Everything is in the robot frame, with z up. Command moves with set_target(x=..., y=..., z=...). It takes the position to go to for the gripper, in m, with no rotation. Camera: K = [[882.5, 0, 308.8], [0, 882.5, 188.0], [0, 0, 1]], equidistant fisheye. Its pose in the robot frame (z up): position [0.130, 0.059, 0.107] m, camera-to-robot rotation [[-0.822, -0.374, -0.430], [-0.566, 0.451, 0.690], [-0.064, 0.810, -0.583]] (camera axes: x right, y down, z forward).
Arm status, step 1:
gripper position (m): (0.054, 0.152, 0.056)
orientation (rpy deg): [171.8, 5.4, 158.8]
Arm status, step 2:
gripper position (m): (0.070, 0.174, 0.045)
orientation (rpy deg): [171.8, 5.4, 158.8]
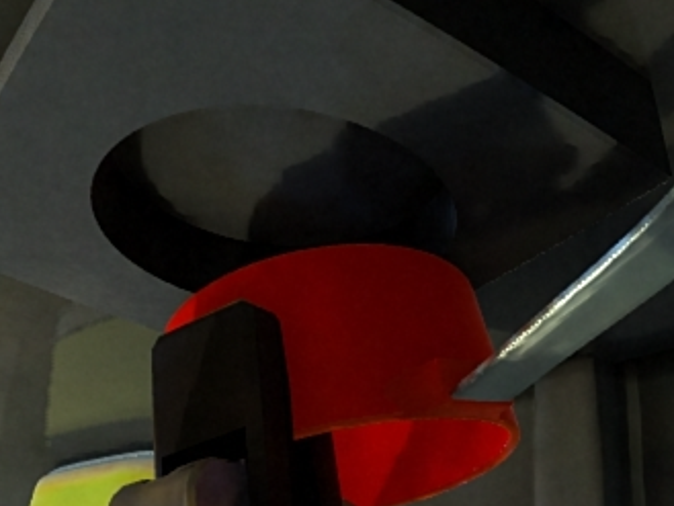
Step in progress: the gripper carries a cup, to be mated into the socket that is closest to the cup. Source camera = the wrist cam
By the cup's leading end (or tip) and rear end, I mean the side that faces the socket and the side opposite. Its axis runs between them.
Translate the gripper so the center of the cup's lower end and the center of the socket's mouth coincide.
set_target(x=0.089, y=0.161, z=0.038)

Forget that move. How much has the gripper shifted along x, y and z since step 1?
(0.016, 0.022, -0.011)

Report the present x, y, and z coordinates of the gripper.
(0.070, 0.174, 0.045)
